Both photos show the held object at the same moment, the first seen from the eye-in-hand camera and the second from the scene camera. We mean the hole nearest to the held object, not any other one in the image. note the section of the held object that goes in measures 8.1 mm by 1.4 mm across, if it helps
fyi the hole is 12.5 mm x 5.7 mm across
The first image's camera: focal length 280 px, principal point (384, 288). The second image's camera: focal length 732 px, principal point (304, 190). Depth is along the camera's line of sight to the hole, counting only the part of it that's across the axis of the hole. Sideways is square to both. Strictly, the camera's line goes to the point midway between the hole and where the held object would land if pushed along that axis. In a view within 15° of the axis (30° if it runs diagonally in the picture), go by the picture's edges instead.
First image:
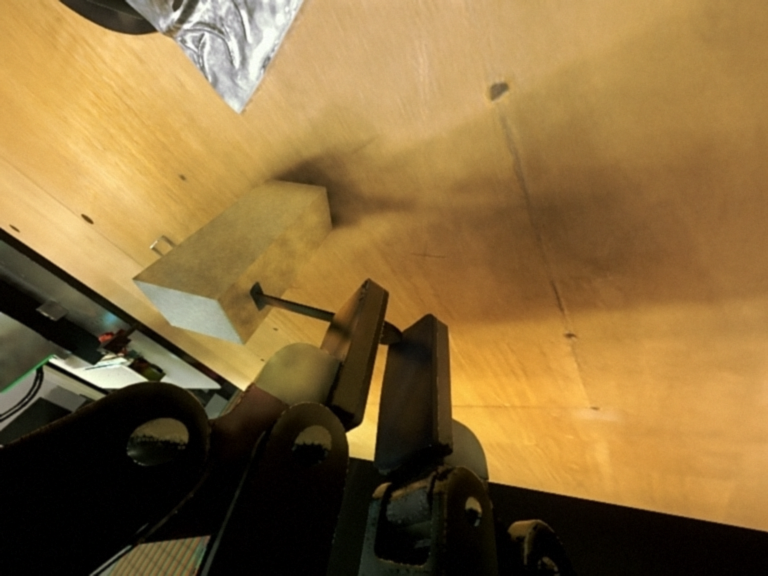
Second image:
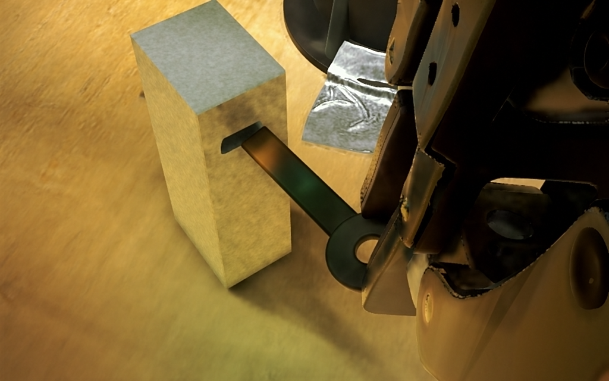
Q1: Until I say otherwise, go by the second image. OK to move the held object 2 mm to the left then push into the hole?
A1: Not yet. Swing the held object's tail end 4 deg to the left and 3 deg away from the viewer, pivoting on its leading end. Turn it 15 deg clockwise, as seen from its tail end. Then make that move, and slide it straight in.
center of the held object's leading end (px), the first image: (259, 298)
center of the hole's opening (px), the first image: (258, 297)
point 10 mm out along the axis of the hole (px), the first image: (282, 302)
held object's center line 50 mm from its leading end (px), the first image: (387, 334)
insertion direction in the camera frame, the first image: [-0.96, -0.20, 0.21]
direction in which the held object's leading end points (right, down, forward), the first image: [-0.93, -0.22, 0.28]
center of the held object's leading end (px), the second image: (252, 134)
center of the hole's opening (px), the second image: (241, 137)
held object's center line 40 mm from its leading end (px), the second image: (355, 234)
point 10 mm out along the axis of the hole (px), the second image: (263, 162)
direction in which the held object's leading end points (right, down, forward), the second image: [-0.60, -0.58, 0.55]
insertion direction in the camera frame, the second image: [-0.57, -0.65, 0.50]
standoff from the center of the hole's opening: 2 mm
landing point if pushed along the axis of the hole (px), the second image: (247, 129)
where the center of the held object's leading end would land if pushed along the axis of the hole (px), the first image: (254, 296)
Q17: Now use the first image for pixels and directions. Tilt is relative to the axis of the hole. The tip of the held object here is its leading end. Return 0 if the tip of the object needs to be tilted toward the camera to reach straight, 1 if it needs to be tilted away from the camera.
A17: 0
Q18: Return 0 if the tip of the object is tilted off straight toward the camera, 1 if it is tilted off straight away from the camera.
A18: 1
